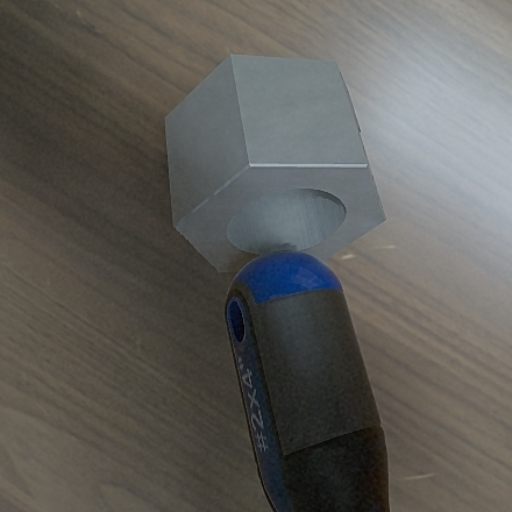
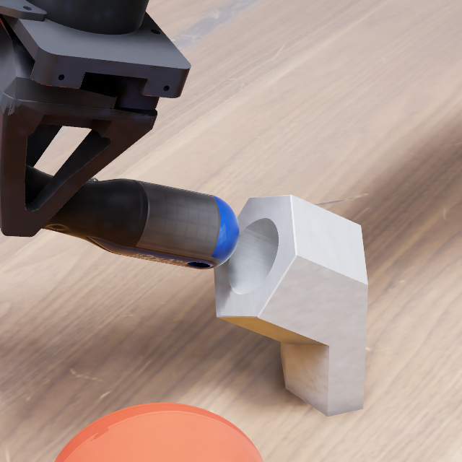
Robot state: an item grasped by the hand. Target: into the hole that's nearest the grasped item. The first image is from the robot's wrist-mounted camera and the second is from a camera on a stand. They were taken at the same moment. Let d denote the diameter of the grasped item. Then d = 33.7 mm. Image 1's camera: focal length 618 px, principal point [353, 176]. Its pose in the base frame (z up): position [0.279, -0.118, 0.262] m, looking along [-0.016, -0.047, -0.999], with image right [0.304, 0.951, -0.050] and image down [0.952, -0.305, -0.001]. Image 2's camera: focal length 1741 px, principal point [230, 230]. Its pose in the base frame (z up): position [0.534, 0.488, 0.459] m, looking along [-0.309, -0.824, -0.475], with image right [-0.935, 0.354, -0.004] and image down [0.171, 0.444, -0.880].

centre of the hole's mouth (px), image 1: [287, 224]
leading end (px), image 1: [272, 256]
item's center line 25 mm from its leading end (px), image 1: [293, 341]
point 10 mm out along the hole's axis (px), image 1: [293, 252]
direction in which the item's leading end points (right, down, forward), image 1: [-0.28, -0.88, 0.39]
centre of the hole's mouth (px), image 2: [252, 256]
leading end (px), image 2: [232, 237]
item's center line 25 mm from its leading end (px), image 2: [184, 228]
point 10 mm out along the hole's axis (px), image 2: [235, 248]
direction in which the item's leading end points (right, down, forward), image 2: [0.86, 0.17, 0.48]
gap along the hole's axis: 11 mm
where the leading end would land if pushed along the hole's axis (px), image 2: [251, 245]
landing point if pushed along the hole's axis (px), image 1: [267, 225]
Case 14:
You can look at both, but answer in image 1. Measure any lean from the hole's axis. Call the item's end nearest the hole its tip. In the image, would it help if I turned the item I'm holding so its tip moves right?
Yes
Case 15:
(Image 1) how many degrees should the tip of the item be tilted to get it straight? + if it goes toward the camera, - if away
-10°
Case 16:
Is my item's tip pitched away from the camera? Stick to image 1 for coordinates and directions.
No.
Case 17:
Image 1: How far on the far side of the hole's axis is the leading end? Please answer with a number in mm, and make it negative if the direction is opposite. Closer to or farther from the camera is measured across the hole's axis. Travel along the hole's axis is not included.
-2
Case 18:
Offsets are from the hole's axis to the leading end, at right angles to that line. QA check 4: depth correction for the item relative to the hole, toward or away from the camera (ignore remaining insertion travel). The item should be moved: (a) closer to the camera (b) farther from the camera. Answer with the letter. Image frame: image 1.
b
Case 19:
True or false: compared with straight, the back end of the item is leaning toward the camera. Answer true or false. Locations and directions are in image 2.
false
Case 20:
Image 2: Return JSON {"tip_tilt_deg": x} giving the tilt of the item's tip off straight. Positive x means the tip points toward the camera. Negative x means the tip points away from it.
{"tip_tilt_deg": 2}
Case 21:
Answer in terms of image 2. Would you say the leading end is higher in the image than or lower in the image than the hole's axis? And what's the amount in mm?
4 mm higher
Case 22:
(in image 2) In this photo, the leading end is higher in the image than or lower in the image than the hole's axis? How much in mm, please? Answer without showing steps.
4 mm higher
